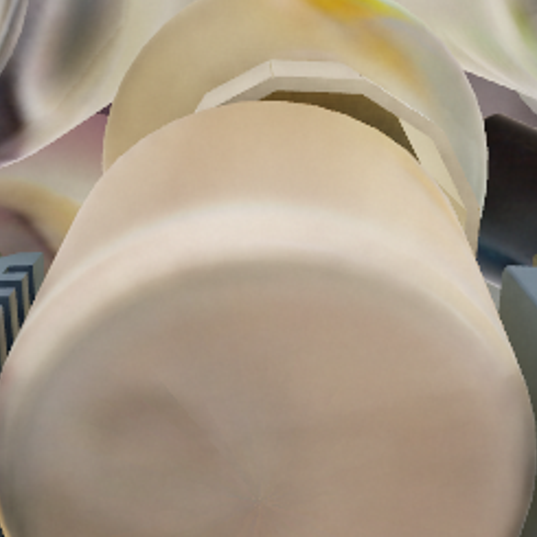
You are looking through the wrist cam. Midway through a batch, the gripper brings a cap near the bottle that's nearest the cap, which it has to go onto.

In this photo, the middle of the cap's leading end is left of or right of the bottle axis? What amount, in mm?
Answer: left, 5 mm
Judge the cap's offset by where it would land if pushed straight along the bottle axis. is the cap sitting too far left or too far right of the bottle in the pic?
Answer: too far left
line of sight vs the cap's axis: 24.4°
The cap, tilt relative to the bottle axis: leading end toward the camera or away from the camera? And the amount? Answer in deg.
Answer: toward, 7.0°
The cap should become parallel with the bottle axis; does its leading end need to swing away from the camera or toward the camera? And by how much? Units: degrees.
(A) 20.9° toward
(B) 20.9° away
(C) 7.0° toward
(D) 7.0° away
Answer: D
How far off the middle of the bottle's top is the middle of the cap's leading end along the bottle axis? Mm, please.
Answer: Hard to tell from nearly end-on: probably 1 to 12 mm. A side view would help.
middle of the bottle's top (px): (312, 244)
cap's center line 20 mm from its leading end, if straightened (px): (269, 380)
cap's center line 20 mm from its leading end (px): (267, 408)
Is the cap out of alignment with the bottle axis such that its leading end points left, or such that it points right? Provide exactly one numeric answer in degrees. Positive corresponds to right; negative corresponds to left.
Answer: +1.3
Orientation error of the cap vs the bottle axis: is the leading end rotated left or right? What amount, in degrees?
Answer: right, 1.3°
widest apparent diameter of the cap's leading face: 410 px
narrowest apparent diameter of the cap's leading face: 372 px
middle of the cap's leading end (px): (266, 302)
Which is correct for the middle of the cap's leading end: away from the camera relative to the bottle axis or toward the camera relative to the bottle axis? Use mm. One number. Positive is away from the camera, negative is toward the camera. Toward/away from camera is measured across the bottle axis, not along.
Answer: +4
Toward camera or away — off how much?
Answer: 4 mm away from the camera.
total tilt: 7.1°
